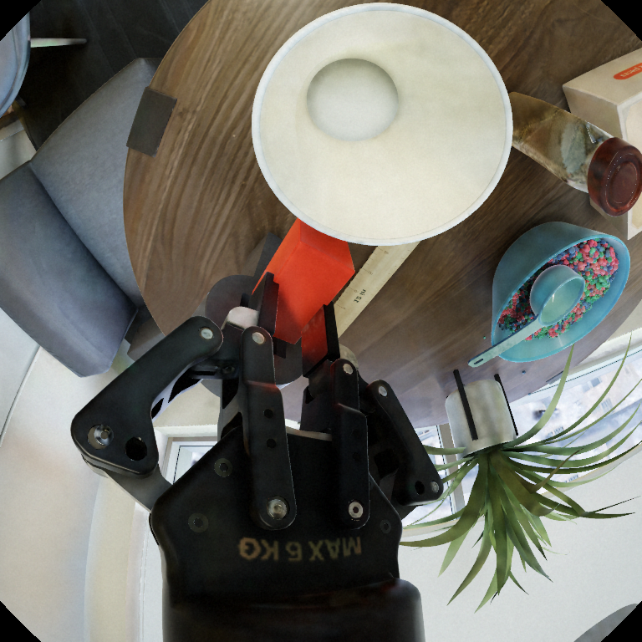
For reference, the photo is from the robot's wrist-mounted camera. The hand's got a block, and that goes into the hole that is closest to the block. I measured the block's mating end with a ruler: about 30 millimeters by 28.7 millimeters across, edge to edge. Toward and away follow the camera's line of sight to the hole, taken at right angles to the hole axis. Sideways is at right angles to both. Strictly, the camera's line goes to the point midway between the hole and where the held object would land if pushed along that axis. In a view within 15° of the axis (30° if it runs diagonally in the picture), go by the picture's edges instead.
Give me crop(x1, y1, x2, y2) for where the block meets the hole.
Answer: crop(220, 220, 400, 400)
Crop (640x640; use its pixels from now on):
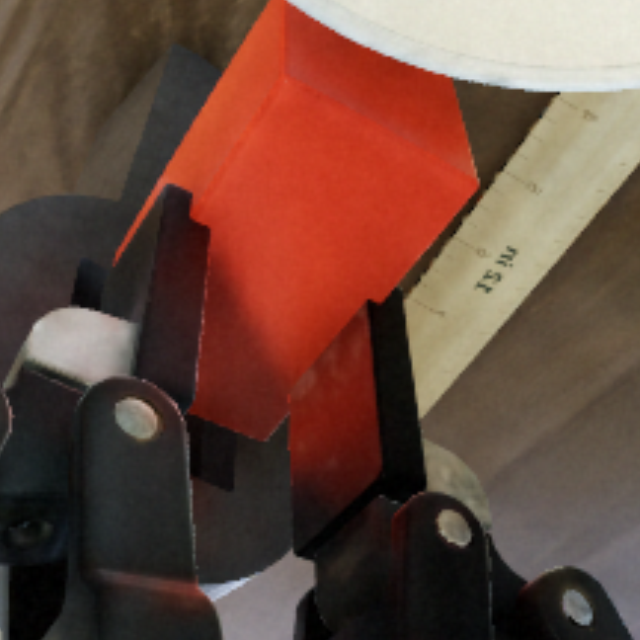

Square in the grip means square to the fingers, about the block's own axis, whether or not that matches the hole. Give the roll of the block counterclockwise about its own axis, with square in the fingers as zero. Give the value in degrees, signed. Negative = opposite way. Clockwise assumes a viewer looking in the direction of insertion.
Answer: -1

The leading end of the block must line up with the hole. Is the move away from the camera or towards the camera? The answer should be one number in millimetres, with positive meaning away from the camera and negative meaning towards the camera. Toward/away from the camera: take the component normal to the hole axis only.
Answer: -0.3

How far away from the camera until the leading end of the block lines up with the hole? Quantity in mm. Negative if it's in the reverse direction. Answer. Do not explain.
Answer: -0.3

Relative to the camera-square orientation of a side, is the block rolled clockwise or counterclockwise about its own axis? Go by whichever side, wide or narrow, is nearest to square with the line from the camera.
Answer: Counterclockwise

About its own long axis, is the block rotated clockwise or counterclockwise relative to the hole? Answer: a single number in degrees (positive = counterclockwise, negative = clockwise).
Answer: -2

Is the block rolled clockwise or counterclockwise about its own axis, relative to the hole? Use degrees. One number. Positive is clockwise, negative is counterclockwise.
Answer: 2

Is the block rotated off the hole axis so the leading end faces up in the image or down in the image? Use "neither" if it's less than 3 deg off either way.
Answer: Down

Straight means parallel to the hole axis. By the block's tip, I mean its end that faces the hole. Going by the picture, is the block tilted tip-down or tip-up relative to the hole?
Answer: tip-down

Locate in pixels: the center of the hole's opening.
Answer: (154, 372)

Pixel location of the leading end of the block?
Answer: (186, 346)

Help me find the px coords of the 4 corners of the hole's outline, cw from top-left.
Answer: (81, 255), (242, 341), (233, 494), (48, 410)

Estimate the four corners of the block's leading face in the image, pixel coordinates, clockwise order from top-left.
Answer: (114, 253), (266, 321), (264, 445), (91, 376)

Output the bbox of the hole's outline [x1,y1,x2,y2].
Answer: [48, 255, 242, 494]

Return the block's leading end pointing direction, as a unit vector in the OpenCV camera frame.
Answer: [-0.56, 0.61, 0.56]

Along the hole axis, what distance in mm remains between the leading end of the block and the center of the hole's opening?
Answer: 8.7 mm

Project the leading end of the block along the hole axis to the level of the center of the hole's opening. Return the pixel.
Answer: (156, 373)

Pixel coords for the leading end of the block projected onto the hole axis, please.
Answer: (184, 345)

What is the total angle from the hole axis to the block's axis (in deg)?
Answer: 9 deg
